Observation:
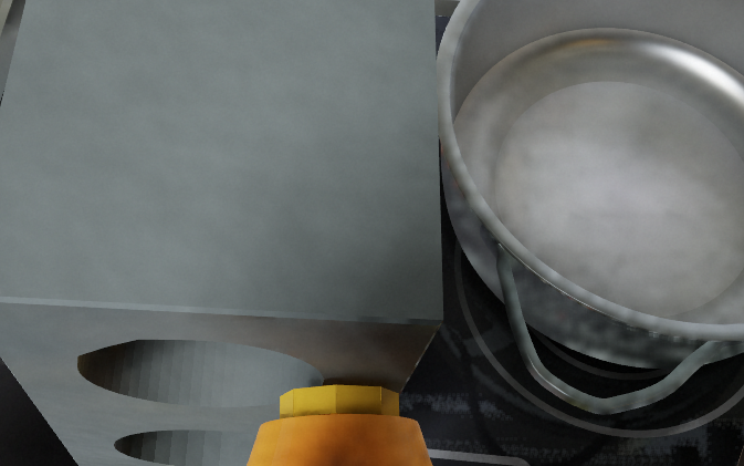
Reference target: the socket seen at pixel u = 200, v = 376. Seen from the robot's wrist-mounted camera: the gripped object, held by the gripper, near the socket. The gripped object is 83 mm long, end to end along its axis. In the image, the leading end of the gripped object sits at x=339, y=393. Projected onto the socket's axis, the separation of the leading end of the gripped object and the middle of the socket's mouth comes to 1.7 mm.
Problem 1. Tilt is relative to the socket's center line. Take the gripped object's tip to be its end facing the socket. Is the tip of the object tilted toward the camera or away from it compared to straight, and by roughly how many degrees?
Toward the camera, 5°
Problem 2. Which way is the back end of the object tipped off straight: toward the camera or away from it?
The back end is tipped away from the camera.
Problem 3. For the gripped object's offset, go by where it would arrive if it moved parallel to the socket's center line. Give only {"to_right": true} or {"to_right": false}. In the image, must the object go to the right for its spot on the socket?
{"to_right": false}
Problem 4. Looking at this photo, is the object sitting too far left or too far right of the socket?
It's sitting too far right.
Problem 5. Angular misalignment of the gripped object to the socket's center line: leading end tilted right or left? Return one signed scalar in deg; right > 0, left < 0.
-2
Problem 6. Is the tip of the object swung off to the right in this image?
No.
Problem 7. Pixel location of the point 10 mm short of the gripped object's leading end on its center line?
x=338, y=460
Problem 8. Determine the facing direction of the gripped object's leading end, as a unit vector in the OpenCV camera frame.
[0.00, -0.90, 0.43]
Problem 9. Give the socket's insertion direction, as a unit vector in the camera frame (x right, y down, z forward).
[0.02, -0.86, 0.51]
